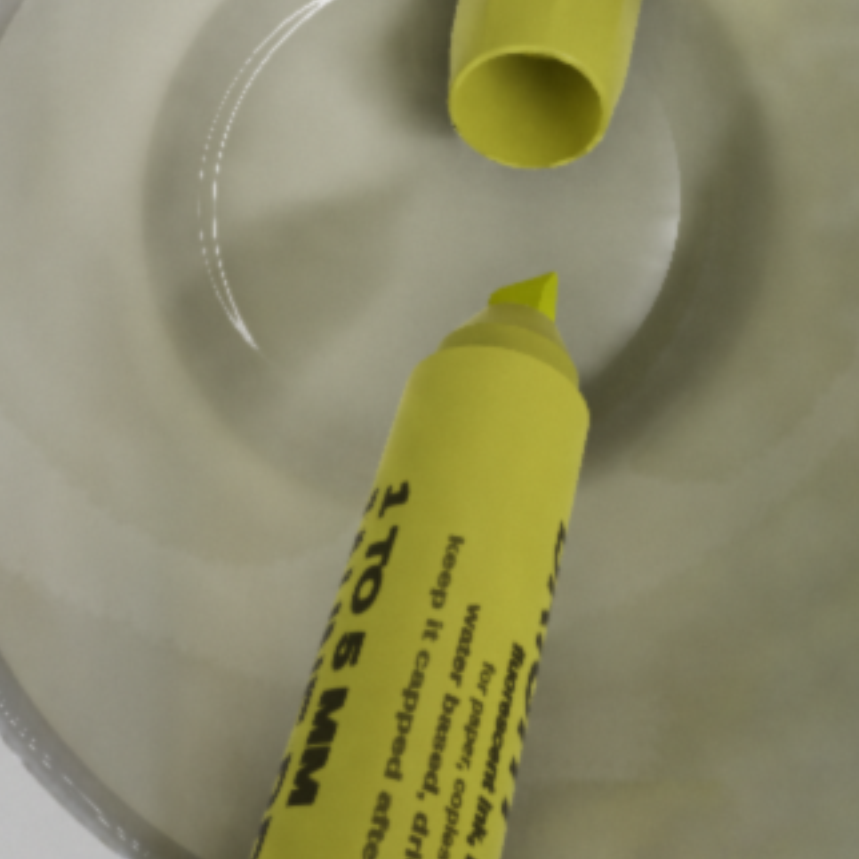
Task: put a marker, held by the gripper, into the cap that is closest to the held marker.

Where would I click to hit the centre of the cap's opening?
[527, 110]

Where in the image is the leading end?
[536, 275]

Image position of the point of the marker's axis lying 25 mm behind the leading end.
[479, 491]

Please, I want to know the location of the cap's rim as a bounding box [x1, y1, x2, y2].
[454, 51, 602, 165]

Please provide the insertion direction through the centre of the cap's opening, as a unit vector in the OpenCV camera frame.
[0.23, -0.80, 0.56]

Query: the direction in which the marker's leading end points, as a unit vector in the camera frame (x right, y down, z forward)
[0.29, -0.77, 0.56]

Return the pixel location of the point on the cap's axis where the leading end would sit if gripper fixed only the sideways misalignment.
[496, 265]

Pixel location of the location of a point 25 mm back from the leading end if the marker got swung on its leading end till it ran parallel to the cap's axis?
[496, 498]

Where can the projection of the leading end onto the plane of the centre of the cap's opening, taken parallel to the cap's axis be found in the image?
[564, 119]

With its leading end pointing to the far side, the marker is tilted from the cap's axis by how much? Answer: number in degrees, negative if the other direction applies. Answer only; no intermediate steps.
0.9
